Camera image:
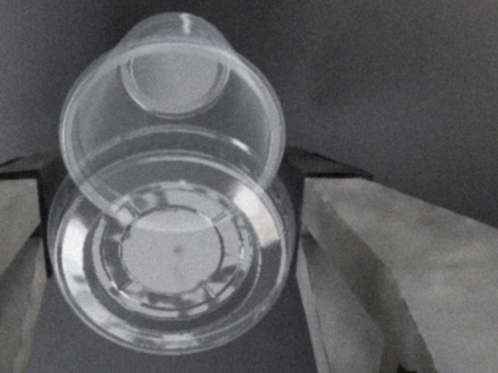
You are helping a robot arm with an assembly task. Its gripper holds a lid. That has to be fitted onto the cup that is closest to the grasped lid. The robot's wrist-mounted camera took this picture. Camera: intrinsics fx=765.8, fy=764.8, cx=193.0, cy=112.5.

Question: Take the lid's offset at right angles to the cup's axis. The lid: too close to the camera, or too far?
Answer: Too far

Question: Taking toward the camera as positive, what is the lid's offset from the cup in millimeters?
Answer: -15.2 mm

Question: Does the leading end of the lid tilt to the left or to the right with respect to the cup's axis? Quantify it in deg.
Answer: left, 1°

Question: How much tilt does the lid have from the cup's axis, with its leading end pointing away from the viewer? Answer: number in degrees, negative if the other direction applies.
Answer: 6

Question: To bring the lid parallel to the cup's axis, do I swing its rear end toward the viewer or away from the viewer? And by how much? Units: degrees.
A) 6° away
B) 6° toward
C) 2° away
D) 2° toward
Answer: A

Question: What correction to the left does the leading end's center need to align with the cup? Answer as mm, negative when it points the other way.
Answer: 0.5

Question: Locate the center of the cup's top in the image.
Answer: [172, 143]

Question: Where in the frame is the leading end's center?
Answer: [172, 238]

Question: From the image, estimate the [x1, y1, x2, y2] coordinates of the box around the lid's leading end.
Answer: [47, 124, 295, 339]

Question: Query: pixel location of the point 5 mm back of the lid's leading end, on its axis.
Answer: [172, 252]

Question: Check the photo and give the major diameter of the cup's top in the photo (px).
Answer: 229 px

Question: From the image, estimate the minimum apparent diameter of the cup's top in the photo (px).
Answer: 197 px

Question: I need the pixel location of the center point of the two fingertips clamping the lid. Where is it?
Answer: [170, 158]

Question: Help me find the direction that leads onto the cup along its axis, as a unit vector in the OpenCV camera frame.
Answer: [-0.01, -0.47, 0.88]

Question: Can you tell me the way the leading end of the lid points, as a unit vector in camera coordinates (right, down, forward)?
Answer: [-0.02, -0.37, 0.93]

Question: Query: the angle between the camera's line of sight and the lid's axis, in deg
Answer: 31°

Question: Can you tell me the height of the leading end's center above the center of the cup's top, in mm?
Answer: 9.8 mm

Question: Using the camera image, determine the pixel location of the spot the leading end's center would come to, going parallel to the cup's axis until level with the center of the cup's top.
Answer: [172, 208]
